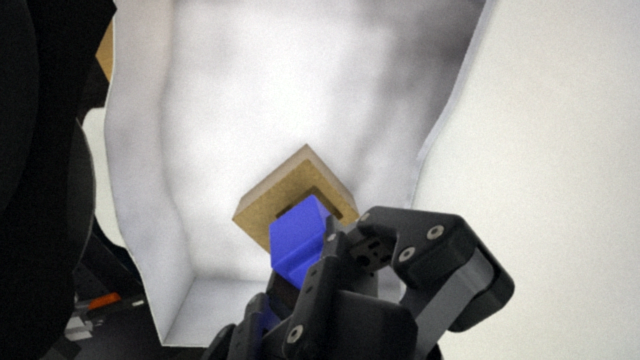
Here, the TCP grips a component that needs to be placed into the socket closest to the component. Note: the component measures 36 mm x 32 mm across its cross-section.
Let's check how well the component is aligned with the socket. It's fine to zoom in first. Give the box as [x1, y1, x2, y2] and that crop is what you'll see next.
[230, 150, 380, 300]
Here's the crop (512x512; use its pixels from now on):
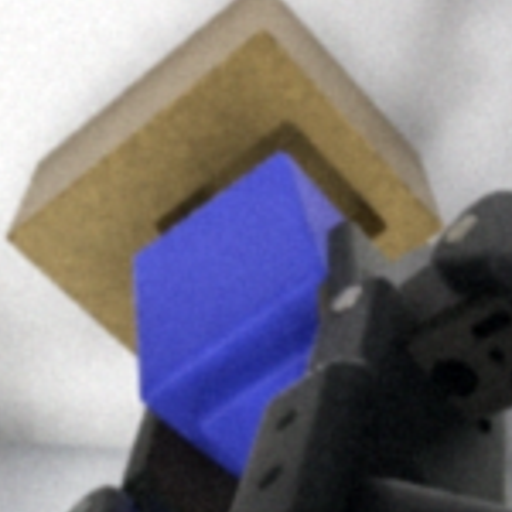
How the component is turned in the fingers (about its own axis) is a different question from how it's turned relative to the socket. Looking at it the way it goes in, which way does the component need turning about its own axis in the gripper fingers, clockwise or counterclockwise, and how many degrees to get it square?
4° counterclockwise
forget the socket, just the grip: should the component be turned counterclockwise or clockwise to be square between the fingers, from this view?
counterclockwise
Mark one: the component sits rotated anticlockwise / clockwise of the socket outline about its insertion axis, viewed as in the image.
clockwise
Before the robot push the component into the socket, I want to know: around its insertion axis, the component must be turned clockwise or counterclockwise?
Counterclockwise
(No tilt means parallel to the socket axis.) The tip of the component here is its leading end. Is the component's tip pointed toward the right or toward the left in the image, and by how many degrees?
Toward the left, 7°
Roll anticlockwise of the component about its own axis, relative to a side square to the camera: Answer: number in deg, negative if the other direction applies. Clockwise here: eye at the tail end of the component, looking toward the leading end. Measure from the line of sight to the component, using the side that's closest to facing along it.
27
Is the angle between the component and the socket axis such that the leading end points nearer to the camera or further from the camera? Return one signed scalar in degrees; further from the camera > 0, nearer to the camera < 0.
-5
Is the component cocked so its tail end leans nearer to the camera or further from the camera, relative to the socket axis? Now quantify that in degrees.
Further, 5 deg
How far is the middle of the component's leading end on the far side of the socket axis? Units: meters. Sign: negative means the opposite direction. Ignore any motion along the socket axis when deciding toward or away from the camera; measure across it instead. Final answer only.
-0.003
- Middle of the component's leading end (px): (255, 253)
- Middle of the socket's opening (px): (271, 226)
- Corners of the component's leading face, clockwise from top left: (128, 255), (281, 145), (376, 252), (231, 352)
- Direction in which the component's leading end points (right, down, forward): [-0.17, -0.45, 0.88]
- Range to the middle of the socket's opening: 22.3 cm
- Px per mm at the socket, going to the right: 4.9
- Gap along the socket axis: 0.015 m
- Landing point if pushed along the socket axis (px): (255, 215)
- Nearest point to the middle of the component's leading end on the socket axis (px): (272, 264)
